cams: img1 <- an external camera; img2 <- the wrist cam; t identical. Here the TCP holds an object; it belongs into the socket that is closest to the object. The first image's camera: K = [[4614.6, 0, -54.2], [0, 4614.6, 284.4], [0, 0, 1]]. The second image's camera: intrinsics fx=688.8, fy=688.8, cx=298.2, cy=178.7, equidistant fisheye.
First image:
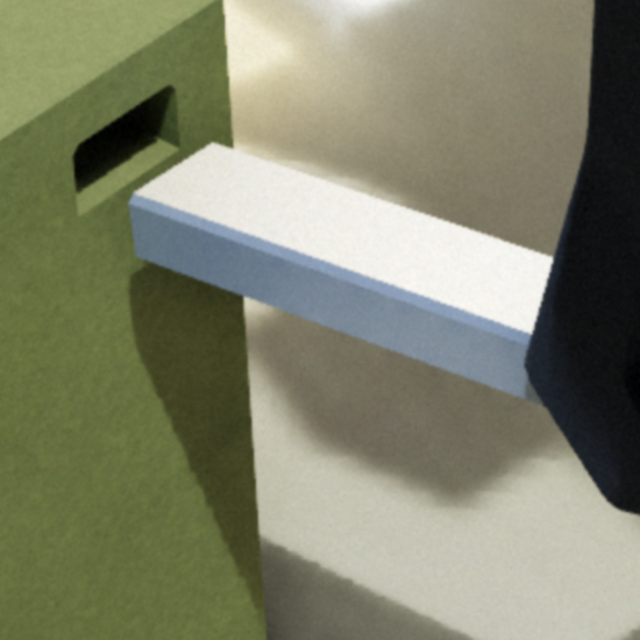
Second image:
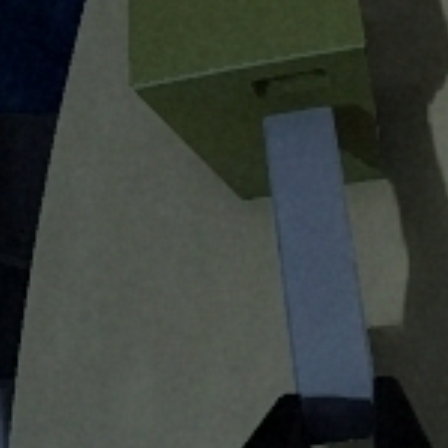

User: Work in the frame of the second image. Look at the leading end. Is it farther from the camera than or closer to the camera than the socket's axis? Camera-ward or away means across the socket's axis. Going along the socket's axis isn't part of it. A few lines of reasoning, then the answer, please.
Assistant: The second image: leading end at (298, 119), socket at (290, 83)
The first image: leading end at (177, 197), socket at (126, 148)
Let g be the gap along the axis, d the offset away from the second image's camera, and s the offset to the right in the second image
s ≈ 0.5 mm
In the second image it looks 6.2 mm out along the axis: 0.91 g + 0.41 d = 6.2
In the first image it looks 1.9 mm across the axis (down is positive): 0.77 d - 0.63 s = 1.9
Solving: g = 5.5 mm, d = 2.9 mm
So: Farther

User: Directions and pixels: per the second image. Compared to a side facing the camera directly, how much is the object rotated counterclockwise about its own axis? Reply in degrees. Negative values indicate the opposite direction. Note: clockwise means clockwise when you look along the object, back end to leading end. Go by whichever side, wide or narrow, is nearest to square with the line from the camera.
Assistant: +3

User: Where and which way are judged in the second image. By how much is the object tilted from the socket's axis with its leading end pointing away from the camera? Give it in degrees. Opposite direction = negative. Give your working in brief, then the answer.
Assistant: If it were straight, the object would be seen about 69° from end-on
It's seen about 62° from end-on
Its back end leans 69 - 62 = 7° closer to the camera, so its leading end points farther from the camera
So: +7

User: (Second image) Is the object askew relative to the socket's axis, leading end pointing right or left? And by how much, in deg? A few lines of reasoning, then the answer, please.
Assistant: Leading end at (298, 119)
50 mm back along its center line: (341, 421)
If it were straight, that would be at (336, 421)
The difference has a component of 3.9 px right
At about 6.63 px/mm, that's 3.9 / 6.63 = 0.6 mm
Its back end leans asin(0.6 / 50) = 1° that way, so its leading end points left
So: 1° left

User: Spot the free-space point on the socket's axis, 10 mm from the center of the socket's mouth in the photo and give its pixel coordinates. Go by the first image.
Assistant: (211, 190)

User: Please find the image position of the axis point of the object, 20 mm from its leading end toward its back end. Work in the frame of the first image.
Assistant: (352, 259)

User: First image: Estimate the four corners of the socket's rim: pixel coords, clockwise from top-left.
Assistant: (71, 148), (175, 80), (180, 149), (78, 217)

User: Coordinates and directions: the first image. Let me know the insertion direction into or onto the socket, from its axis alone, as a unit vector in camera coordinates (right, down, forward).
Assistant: [-0.70, -0.38, 0.61]

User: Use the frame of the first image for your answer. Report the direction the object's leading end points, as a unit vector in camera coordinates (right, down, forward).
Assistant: [-0.70, -0.27, 0.66]

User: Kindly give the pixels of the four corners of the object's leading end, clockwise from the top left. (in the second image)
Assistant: (261, 117), (331, 105), (333, 122), (267, 133)

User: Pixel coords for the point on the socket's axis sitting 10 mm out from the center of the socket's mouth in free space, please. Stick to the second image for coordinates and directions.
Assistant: (298, 138)

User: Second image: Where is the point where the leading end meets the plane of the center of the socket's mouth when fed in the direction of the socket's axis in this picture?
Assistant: (294, 89)

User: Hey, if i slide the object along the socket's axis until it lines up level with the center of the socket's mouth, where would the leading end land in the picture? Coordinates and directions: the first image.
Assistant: (130, 174)
